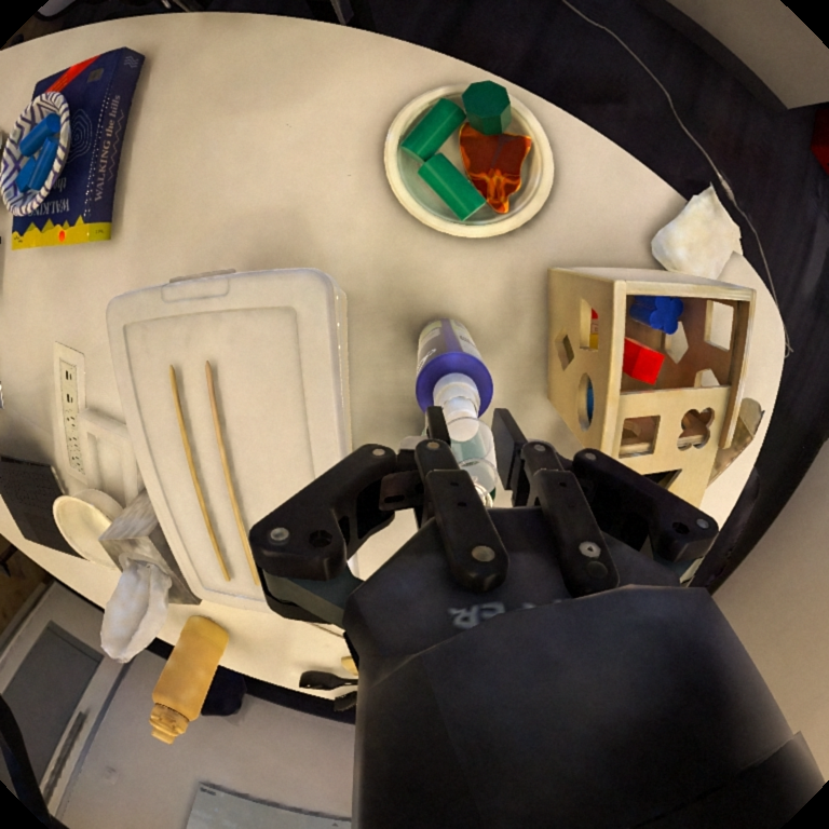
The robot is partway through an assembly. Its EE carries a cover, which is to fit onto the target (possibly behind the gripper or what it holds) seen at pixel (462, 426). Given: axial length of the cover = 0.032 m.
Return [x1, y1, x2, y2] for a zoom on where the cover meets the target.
[400, 380, 520, 500]
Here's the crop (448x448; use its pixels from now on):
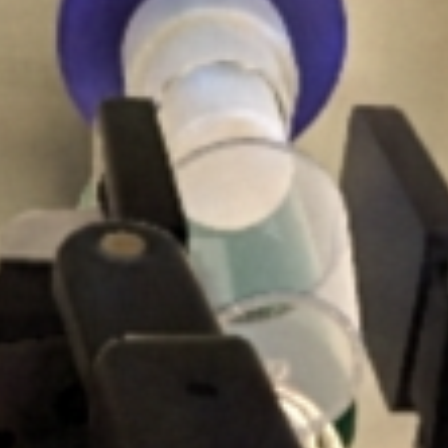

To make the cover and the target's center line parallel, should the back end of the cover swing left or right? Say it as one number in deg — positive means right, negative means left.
-1

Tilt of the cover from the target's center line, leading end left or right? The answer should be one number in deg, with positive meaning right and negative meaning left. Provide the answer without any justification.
-1

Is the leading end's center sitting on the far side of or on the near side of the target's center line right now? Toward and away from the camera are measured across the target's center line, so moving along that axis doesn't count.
near side

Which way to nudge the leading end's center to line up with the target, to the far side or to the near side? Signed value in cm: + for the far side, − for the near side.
0.3

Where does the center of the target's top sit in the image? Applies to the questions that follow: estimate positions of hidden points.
[230, 175]

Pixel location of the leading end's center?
[242, 232]

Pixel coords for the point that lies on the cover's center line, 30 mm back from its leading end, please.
[274, 364]

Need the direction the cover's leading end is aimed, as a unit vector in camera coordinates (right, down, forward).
[0.01, -0.40, 0.92]

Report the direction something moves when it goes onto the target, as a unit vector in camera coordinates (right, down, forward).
[0.03, -0.41, 0.91]

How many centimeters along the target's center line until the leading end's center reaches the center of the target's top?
2.2 cm

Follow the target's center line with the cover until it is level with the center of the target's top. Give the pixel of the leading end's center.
[227, 156]

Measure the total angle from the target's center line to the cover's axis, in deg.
1°
